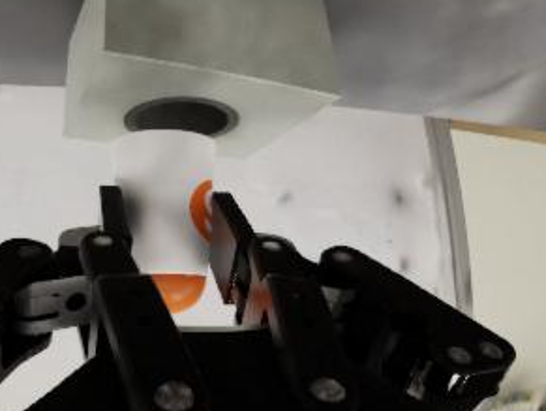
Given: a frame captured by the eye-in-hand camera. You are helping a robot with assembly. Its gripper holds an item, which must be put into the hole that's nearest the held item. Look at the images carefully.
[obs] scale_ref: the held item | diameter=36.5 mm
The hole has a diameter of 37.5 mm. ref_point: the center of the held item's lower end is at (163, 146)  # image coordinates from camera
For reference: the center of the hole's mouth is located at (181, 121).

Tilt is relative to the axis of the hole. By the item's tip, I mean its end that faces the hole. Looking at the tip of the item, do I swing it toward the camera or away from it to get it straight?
Away
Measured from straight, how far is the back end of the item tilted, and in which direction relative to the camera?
4°, away from the camera
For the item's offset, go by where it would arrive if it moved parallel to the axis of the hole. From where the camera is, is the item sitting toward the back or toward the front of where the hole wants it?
front
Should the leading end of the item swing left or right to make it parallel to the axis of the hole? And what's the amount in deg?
left, 1 degree
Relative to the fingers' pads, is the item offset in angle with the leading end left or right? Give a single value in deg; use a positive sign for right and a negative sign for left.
0
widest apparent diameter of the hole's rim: 95 px
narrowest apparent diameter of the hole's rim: 37 px
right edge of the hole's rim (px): (228, 121)
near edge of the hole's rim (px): (181, 101)
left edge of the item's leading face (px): (111, 146)
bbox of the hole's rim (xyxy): [134, 101, 228, 138]
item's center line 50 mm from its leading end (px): (161, 292)
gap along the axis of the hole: 17.3 mm
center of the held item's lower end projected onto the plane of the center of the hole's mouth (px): (163, 100)
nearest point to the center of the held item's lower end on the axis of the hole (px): (182, 163)
